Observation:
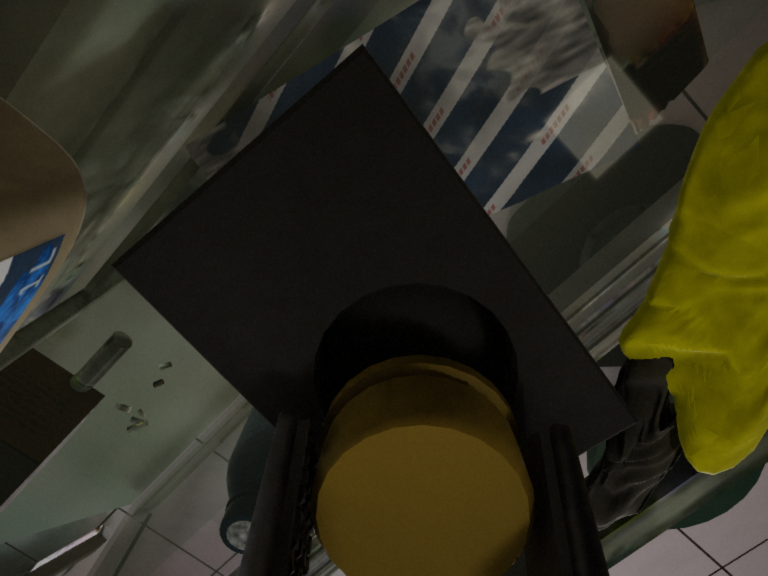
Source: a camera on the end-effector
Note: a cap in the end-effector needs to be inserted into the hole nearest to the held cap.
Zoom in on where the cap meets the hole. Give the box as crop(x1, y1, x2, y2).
crop(250, 146, 680, 576)
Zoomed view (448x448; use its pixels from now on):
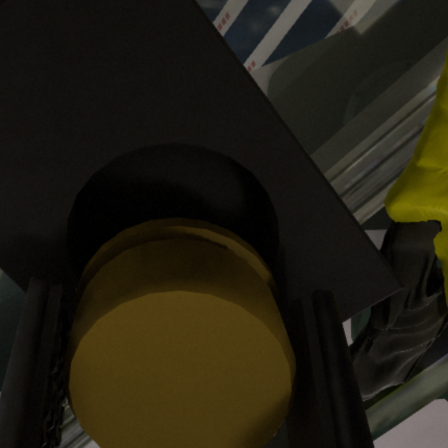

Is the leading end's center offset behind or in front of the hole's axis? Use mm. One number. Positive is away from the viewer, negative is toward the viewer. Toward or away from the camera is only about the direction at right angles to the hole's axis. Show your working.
Leading end at (176, 311), hole at (172, 242)
Gap along the axis ≈ 5.3 mm
Pushed straight in, it lands at (175, 297)
Its miss has a component of 55.0 px away from the viewer
Scale that way ≈ 3.76 px/mm
Offset = 55.0 / 3.76 = 14.6 mm
Answer: 14.6

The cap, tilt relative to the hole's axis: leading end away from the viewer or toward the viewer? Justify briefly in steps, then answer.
If it were straight, the cap would be seen about 37° from end-on
It's seen about 33° from end-on
Its tail end leans 37 - 33 = 4° toward the viewer, so its leading end points away from the viewer
Answer: away

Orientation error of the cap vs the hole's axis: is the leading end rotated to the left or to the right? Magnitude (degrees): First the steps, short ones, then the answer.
Leading end at (176, 311)
20 mm back along its center line: (178, 371)
If it were straight, that would be at (180, 378)
The difference has a component of 1.4 px to the left
At about 5.29 px/mm, that's 1.4 / 5.29 = 0.3 mm
Its tail end leans asin(0.3 / 20) = 1° that way, so its leading end points to the right
Answer: 1° right
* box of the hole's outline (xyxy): [65, 142, 279, 330]
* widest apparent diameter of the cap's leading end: 205 px
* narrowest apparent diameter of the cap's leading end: 179 px
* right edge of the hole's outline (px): (279, 237)
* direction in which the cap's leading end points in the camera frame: [0.04, -0.28, 0.96]
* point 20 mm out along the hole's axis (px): (175, 297)
